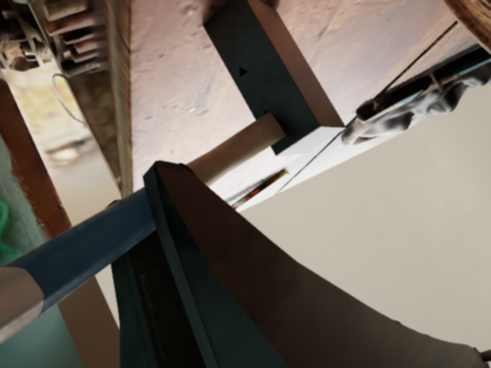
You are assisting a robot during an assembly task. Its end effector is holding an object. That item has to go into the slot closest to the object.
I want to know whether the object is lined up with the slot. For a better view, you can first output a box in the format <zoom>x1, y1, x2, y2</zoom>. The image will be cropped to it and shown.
<zoom>210, 70, 310, 170</zoom>
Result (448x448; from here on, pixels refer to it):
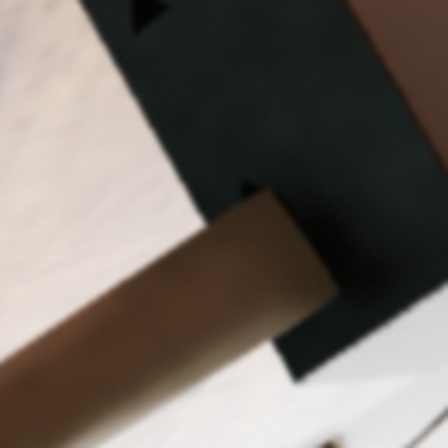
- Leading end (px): (303, 240)
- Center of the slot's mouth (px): (273, 235)
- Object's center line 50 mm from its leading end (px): (132, 352)
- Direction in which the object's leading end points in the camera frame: [0.34, -0.30, 0.89]
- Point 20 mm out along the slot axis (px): (183, 230)
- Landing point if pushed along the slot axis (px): (310, 240)
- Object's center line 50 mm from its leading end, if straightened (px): (45, 227)
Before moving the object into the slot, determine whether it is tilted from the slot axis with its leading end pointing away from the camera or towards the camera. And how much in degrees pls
Away, 9 degrees
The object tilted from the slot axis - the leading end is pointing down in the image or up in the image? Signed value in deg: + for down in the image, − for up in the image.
-11
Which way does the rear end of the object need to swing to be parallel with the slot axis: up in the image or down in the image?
Up
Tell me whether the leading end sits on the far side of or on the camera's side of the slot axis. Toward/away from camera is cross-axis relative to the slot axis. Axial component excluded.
Camera's side
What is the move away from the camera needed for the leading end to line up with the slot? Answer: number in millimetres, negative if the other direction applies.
+4.2
